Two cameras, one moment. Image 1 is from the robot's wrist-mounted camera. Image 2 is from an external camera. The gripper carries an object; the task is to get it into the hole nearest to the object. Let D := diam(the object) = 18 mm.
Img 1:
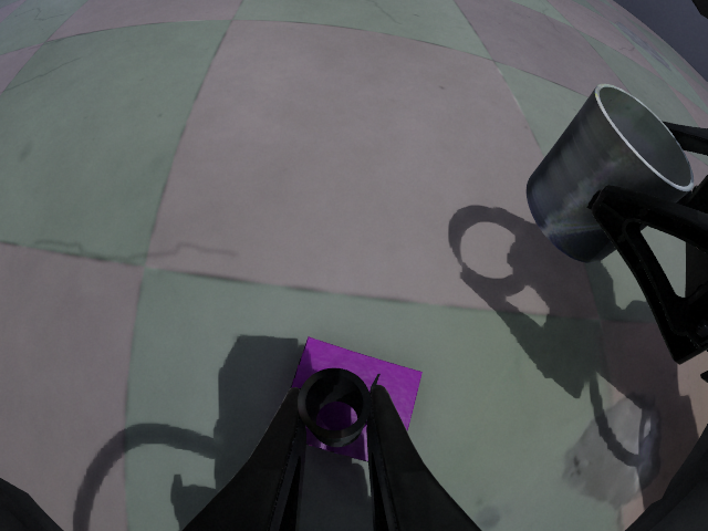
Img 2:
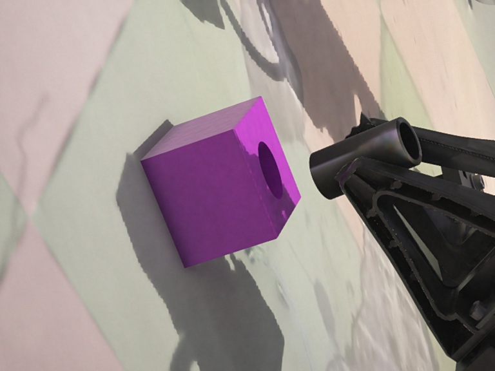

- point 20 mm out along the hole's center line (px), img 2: [321, 153]
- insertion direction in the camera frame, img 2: [-0.91, 0.30, 0.28]

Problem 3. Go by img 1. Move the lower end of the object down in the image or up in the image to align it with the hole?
up

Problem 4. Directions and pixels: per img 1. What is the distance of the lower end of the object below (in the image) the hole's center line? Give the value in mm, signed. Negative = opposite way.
6.1
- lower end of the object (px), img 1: [337, 421]

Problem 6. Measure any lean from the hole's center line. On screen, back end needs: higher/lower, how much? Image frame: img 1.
Lower, 7°

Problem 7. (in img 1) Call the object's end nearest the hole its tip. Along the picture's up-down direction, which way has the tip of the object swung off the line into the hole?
Downward
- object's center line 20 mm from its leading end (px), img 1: [335, 412]
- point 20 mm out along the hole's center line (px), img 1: [353, 403]

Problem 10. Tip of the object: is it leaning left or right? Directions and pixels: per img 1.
Right.

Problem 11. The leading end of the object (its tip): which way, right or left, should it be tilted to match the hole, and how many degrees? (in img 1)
Left, 6°
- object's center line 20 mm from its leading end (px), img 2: [370, 156]
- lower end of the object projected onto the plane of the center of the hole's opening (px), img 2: [276, 191]
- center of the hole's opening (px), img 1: [346, 406]
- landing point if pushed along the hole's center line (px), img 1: [332, 421]
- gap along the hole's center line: 17.7 mm
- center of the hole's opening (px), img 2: [270, 170]

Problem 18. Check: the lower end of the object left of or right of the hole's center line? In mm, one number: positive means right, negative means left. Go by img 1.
-5.1

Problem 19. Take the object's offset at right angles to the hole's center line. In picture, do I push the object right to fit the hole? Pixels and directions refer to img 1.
Yes
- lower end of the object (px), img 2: [321, 176]

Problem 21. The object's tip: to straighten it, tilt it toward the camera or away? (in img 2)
Toward, by 9°.

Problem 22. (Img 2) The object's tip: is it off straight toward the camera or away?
Away, by 9°.

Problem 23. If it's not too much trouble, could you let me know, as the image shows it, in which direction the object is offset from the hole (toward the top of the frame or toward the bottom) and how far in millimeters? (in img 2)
Toward the bottom of the frame, 7.8 mm

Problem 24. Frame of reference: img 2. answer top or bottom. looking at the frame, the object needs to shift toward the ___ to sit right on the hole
top
